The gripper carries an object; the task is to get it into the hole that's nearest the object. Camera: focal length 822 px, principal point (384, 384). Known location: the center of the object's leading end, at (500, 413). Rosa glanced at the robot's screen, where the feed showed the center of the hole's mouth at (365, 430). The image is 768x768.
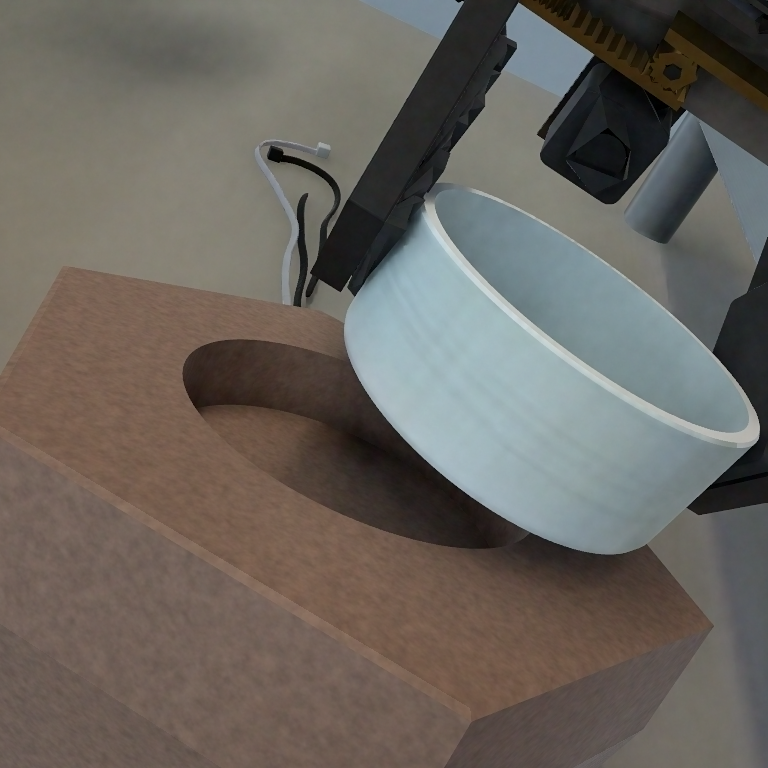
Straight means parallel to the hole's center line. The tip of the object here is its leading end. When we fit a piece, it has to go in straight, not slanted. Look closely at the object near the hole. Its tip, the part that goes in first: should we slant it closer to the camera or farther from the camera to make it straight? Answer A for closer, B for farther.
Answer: A

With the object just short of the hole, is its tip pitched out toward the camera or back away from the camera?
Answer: Back away from the camera

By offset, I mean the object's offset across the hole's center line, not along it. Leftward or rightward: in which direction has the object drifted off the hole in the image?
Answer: Rightward

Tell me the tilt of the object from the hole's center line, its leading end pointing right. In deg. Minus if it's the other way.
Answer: -9.2

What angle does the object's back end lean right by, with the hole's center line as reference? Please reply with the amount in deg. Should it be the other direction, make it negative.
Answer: 9.2

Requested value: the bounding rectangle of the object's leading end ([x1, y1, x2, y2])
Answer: [340, 297, 649, 559]

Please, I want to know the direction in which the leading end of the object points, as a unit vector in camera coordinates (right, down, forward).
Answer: [-0.51, 0.74, 0.44]

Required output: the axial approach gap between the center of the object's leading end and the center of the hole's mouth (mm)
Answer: 14

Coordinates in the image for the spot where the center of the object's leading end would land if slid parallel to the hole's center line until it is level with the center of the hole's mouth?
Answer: (466, 477)

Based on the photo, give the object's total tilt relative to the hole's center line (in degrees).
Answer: 12.4
